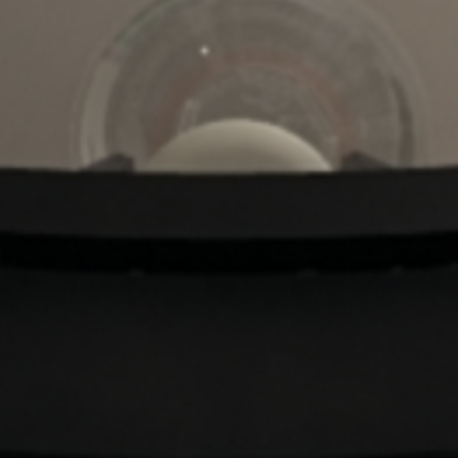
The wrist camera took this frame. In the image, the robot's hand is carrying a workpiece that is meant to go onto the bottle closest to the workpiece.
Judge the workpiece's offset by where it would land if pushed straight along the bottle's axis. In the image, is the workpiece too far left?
Yes
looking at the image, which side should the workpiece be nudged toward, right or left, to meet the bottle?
right
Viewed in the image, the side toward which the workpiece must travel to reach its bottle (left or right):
Right
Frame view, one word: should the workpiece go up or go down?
up
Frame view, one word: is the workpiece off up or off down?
down
